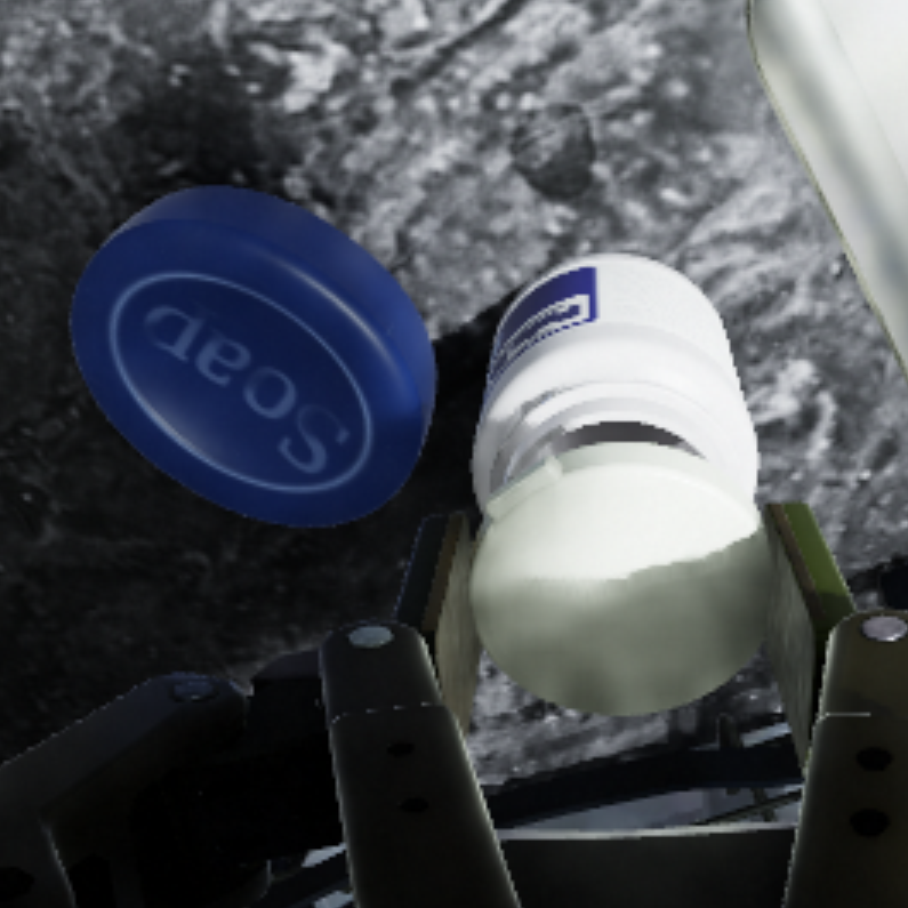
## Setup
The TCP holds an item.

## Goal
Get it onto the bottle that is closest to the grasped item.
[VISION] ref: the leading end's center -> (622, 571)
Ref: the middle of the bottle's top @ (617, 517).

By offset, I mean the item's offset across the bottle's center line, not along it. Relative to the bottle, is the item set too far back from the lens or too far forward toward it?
Too far forward toward the lens, 1.6 mm.

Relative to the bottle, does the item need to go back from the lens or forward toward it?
Back from the lens, 1.6 mm.
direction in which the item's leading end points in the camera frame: [0.07, -0.28, 0.96]
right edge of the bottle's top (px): (735, 508)

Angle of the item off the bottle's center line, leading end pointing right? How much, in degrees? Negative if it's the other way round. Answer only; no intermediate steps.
+0.8

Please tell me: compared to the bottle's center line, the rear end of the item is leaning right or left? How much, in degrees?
left, 0.8°
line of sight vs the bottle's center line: 29.6°

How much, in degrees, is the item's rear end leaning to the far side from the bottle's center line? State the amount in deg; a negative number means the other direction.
+2.2
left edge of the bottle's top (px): (499, 523)
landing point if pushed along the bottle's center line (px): (618, 508)
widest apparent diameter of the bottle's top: 236 px
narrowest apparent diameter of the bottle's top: 201 px
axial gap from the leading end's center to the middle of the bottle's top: 19.0 mm
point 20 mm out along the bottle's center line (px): (621, 585)
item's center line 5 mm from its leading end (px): (622, 591)
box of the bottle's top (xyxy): [499, 411, 734, 614]
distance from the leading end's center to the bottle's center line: 1.7 mm
